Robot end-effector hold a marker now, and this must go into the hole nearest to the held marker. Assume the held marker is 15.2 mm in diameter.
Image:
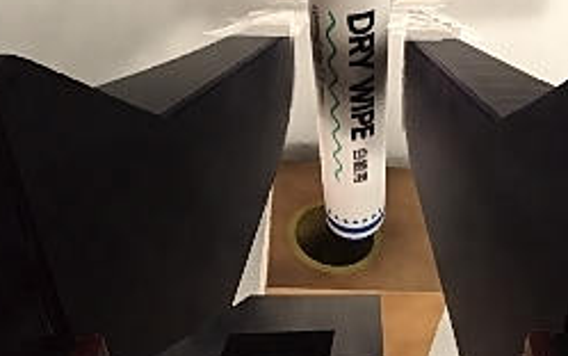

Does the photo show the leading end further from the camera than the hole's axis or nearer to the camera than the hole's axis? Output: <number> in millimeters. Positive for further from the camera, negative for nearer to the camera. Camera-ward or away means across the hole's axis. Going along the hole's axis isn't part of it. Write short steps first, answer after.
Leading end at (355, 222), hole at (334, 233)
Gap along the axis ≈ 4.5 mm
Pushed straight in, it lands at (352, 234)
Its miss has a component of 2.6 px further from the camera
Scale that way ≈ 2.82 px/mm
Offset = 2.6 / 2.82 = 0.9 mm
Answer: 0.9
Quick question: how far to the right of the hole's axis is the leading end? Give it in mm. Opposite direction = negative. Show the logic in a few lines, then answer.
Leading end at (355, 222), hole at (334, 233)
Gap along the axis ≈ 4.5 mm
Pushed straight in, it lands at (352, 234)
Its miss has a component of 17.7 px to the right
Scale that way ≈ 3.74 px/mm
Offset = 17.7 / 3.74 = 4.7 mm
Answer: 4.7
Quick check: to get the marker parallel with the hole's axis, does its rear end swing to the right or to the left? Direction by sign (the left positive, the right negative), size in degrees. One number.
-8
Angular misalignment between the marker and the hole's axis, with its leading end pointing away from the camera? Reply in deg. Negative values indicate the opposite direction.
14
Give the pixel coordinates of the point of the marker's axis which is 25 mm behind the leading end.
(353, 162)
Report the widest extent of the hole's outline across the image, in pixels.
80
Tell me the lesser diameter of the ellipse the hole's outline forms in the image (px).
60
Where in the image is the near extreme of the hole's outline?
(327, 265)
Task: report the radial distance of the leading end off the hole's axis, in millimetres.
4.8
